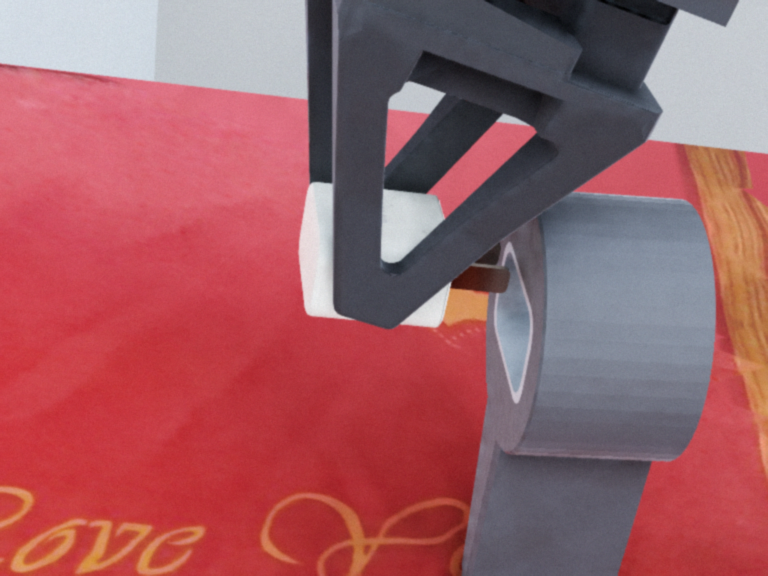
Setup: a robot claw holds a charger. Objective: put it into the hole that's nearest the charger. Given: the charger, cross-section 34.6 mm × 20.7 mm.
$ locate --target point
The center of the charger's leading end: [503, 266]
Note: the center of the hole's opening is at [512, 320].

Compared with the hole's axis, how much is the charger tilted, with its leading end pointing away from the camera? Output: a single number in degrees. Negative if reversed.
2
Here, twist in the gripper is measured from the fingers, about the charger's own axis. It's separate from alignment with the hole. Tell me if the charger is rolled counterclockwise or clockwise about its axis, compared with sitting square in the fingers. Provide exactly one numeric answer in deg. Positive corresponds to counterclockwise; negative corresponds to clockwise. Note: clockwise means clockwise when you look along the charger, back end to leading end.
-1
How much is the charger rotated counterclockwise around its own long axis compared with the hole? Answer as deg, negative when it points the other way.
2
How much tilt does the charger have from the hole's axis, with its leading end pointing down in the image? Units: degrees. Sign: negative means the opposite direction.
2
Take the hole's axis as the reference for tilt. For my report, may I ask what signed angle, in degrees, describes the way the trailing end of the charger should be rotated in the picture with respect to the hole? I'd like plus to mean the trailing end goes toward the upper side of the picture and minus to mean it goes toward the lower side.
-2°
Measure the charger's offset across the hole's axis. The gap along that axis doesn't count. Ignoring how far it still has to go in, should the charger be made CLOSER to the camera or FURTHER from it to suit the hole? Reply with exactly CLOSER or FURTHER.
FURTHER
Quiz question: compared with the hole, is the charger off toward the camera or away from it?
Toward it
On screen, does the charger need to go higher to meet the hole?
No
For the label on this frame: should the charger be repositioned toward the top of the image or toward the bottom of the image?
Bottom
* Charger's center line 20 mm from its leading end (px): [419, 258]
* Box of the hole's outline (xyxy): [496, 252, 530, 392]
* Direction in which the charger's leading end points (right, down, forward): [0.98, 0.10, 0.17]
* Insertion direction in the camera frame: [0.99, 0.06, 0.13]
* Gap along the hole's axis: 3.3 mm
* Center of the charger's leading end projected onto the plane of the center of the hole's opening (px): [517, 267]
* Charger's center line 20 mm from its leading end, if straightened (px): [418, 261]
